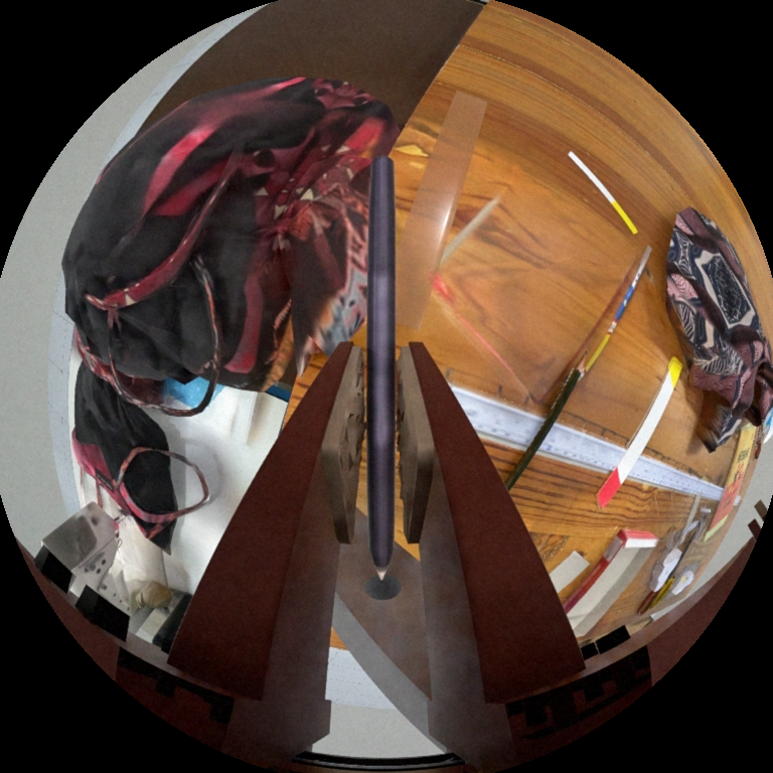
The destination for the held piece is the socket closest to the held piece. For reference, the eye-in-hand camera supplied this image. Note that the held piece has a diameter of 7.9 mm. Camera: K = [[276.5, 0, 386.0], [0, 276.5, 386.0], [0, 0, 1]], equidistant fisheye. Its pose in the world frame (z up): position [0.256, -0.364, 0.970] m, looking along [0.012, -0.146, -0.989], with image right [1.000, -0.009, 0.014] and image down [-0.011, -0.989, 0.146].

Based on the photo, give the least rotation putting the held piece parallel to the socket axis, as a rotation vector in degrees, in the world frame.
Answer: [1, 0, 1]
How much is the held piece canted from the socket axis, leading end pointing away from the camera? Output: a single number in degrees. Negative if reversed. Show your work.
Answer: If it were straight, the held piece would be seen about 42° from end-on
It's seen about 42° from end-on
Its tail end leans 42 - 42 = 0°
Answer: 0
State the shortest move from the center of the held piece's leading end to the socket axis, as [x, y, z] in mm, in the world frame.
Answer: [0.4, 0.0, 2.8]
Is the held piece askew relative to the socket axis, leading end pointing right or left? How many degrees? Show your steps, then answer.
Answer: Leading end at (381, 579)
50 mm back along its center line: (381, 447)
If it were straight, that would be at (378, 448)
The difference has a component of 2.7 px right
At about 3.81 px/mm, that's 2.7 / 3.81 = 0.7 mm
Its tail end leans asin(0.7 / 50) = 1° that way, so its leading end points left
Answer: left, 1°
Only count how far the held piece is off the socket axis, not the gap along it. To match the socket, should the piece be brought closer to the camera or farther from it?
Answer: Closer
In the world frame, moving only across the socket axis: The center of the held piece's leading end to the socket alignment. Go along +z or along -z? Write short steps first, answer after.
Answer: Move right ≈ 0.3 mm, along [1.00, 0.00, -0.02]
Move farther from the camera ≈ -2.8 mm, along [-0.02, 0.00, -1.00]
z: 0.3 × -0.02 + -2.8 × -1.0 = 2.8 mm
Answer: +z
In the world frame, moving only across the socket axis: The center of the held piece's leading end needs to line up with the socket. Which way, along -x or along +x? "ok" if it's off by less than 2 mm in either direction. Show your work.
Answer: Move right ≈ 0.3 mm, along [1.00, 0.00, -0.02]
Move farther from the camera ≈ -2.8 mm, along [-0.02, 0.00, -1.00]
x: 0.3 × 1.0 + -2.8 × -0.02 = 0.4 mm
Answer: ok
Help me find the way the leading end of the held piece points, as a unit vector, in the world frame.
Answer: [-0.01, -1.00, 0.01]
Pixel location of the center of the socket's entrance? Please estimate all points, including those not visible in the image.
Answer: (382, 586)
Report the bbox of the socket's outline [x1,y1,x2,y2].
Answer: [364, 574, 401, 600]
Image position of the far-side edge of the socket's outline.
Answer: (382, 574)
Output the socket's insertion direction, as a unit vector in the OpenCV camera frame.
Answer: [0.01, 0.99, 0.15]
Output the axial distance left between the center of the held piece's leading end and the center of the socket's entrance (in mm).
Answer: 0.9 mm
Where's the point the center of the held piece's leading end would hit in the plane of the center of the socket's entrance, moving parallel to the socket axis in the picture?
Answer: (381, 580)
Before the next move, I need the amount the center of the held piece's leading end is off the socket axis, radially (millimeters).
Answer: 2.8 mm
